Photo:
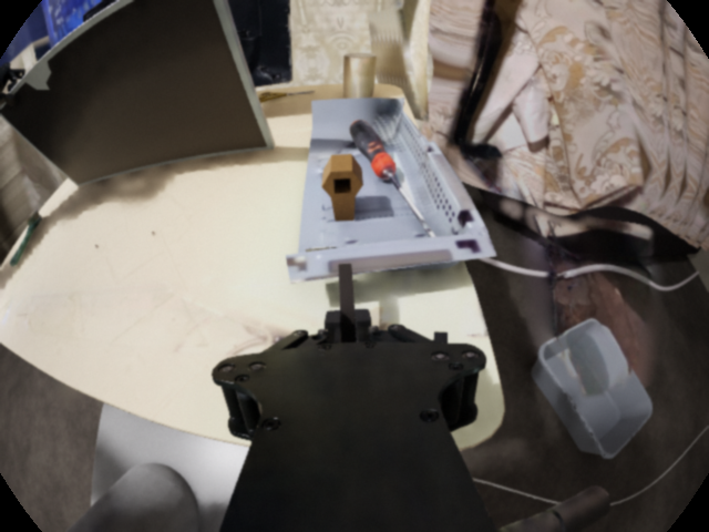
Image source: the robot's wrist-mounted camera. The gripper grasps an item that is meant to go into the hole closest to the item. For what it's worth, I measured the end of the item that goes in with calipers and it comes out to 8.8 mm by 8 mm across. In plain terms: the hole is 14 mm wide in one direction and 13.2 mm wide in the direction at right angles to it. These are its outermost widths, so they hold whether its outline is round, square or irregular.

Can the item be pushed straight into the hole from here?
Not yet. Swing the item's rear end 9.1° toward the camera, pivoting on its leading end. Then slide it straight in.
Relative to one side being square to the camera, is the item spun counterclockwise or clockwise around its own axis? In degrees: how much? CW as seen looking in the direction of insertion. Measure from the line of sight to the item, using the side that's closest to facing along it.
Unclear from this view: somewhere between 19.0° clockwise and 10.0° counterclockwise. I'd look again from closer, or from another side.
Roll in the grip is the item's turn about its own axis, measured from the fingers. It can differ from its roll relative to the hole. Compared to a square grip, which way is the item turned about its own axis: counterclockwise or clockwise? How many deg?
Unclear from this view: somewhere between 17.0° clockwise and 12.0° counterclockwise. I'd look again from closer, or from another side.
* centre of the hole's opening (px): (342, 186)
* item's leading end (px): (345, 267)
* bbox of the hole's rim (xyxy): [333, 178, 350, 193]
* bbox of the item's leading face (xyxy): [338, 263, 352, 271]
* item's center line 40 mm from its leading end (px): (347, 332)
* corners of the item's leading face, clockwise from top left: (338, 263), (351, 263), (352, 270), (339, 271)
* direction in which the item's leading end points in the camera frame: [-0.05, -0.87, 0.50]
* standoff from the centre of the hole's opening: 81 mm
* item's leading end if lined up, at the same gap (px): (342, 265)
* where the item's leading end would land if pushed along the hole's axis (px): (344, 188)
